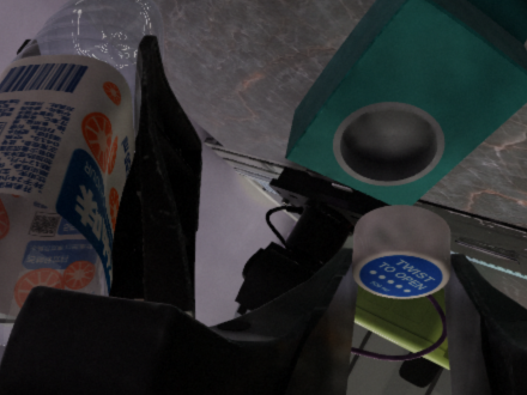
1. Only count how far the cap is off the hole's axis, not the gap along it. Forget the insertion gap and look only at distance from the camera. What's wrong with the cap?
Too far from the camera.
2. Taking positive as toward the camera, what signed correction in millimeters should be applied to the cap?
+10.9 mm
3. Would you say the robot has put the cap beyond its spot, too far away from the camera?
Yes
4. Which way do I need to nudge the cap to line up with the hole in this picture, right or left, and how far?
Left, 2.8 mm
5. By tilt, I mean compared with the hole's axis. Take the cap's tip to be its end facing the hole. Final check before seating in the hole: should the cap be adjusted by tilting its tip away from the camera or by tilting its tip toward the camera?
It should be adjusted by tilting its tip 2° away from the camera.
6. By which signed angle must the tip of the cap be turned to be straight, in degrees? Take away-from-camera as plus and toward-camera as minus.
+2°
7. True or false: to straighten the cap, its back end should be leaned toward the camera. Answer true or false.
true
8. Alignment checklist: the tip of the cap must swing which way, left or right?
left
